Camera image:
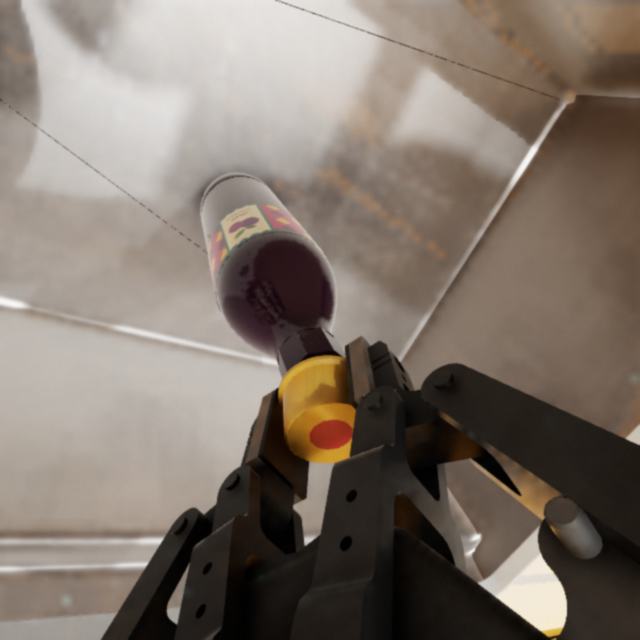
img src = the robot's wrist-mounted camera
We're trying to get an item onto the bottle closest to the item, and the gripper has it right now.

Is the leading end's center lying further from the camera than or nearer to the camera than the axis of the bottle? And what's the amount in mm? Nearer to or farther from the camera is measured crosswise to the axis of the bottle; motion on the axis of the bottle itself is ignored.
Further, 0.1 mm

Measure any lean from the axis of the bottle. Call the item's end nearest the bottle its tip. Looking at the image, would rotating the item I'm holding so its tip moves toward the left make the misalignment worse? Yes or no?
No

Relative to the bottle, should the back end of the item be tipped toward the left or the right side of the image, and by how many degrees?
Toward the right side, 11.3 degrees
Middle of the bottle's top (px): (319, 378)
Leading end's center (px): (324, 391)
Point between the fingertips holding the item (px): (327, 393)
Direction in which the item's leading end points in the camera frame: [-0.10, -0.55, 0.83]
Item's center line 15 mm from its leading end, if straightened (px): (338, 420)
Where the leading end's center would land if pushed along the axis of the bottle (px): (318, 379)
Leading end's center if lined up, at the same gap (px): (325, 390)
